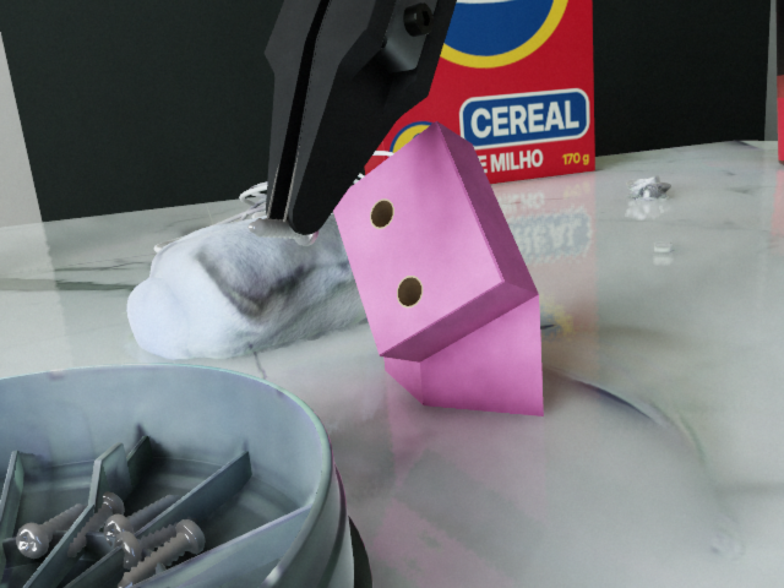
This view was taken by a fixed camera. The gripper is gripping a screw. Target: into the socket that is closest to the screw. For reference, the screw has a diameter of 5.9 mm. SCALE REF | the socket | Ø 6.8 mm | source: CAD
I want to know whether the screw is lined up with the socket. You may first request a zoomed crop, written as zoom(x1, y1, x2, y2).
zoom(200, 140, 490, 430)
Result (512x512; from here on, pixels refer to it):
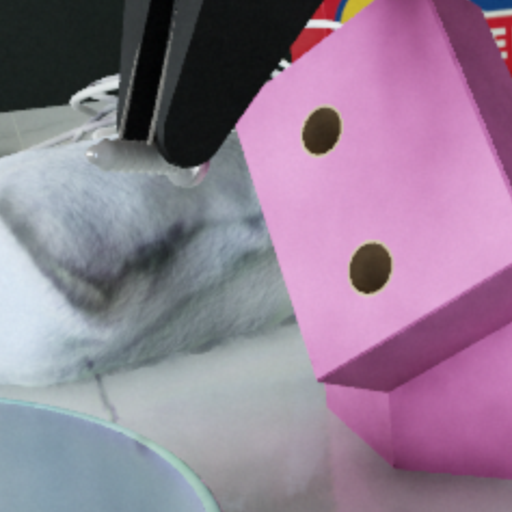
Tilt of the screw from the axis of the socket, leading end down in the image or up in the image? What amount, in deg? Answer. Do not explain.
11 degrees up
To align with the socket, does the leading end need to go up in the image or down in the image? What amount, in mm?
6.1 mm down
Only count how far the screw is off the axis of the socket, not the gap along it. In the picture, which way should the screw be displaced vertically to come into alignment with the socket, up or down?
Down
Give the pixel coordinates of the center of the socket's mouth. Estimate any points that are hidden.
x=370, y=268
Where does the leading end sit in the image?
x=196, y=160
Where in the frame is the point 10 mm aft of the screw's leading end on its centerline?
x=126, y=156
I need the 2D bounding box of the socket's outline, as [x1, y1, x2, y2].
[349, 242, 391, 293]
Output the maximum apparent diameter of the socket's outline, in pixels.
52
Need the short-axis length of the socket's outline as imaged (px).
41
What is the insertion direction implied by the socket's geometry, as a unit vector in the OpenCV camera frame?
[0.61, 0.16, 0.78]
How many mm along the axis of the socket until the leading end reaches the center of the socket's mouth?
34.5 mm
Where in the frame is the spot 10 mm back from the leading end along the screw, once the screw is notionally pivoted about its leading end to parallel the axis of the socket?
x=128, y=137
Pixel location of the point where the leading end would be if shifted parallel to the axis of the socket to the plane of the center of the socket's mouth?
x=379, y=222
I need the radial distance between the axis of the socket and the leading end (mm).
6.2
